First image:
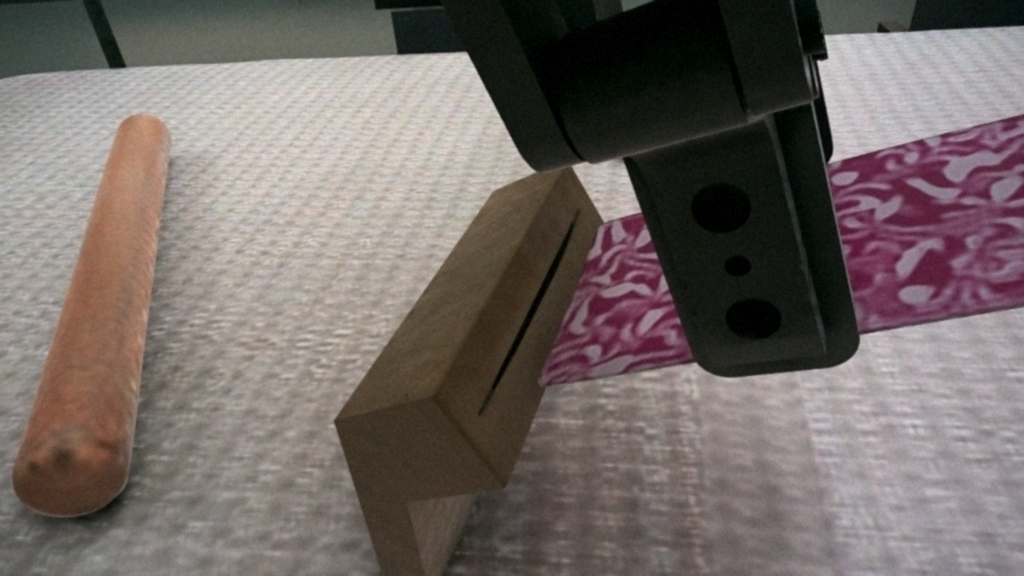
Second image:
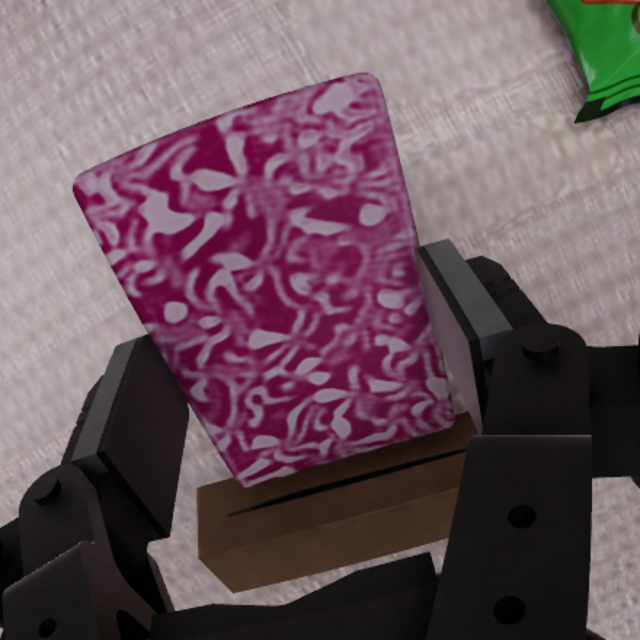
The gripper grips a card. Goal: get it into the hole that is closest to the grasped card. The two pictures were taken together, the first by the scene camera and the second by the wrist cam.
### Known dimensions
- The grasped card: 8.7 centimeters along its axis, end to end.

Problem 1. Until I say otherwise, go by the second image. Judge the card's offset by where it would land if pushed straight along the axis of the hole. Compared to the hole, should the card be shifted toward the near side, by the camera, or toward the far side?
Toward the near side, 2.4 mm.

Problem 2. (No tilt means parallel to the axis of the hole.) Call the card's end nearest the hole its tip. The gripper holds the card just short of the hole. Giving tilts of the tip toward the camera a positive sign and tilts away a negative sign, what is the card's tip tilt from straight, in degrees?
+6°

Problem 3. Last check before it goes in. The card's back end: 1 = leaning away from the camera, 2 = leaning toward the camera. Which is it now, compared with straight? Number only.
1
